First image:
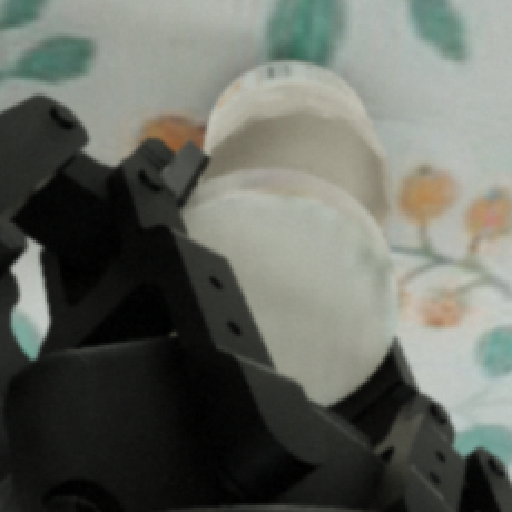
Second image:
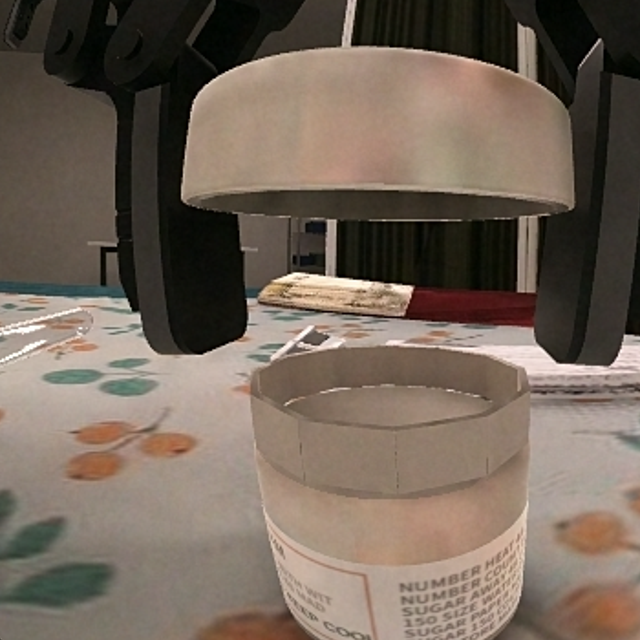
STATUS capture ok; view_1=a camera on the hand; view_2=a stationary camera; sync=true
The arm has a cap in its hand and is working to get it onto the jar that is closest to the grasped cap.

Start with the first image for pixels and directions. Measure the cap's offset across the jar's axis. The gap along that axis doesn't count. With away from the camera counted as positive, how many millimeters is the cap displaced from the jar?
7.6 mm

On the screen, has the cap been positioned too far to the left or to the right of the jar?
It has been positioned too far to the left.

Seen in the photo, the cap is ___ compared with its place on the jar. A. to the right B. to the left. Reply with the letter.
B

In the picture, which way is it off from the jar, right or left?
left
